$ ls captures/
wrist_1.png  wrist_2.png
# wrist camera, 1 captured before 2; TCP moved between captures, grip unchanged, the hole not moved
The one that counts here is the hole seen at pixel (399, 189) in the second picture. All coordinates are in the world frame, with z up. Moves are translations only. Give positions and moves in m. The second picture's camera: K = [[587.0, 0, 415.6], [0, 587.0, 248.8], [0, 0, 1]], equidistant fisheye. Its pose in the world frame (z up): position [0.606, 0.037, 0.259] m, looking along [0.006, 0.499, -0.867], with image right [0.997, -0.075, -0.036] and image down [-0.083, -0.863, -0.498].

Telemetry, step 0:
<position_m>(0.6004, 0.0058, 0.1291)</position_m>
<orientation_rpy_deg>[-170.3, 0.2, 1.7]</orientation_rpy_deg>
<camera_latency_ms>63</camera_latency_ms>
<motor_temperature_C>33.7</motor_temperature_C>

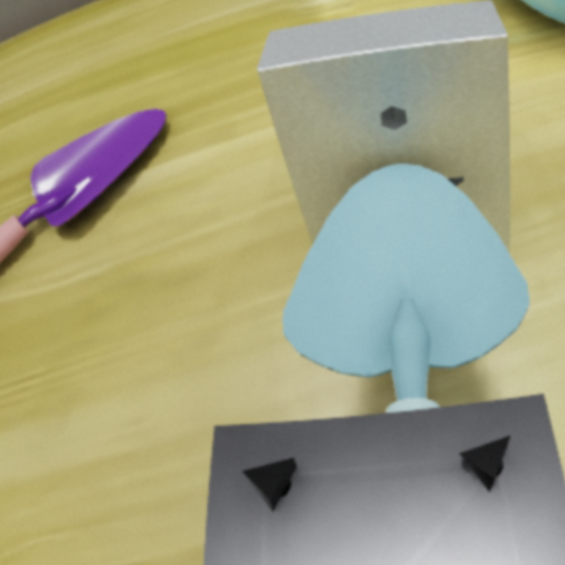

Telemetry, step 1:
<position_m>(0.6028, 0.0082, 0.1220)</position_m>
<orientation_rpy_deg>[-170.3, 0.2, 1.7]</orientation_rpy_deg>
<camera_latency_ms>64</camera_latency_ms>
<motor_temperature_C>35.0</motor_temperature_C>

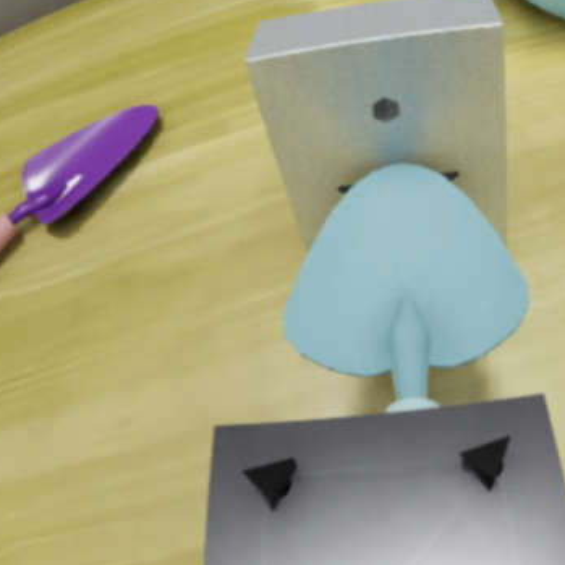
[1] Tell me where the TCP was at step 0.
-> (0.6004, 0.0058, 0.1291)
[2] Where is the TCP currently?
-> (0.6028, 0.0082, 0.1220)
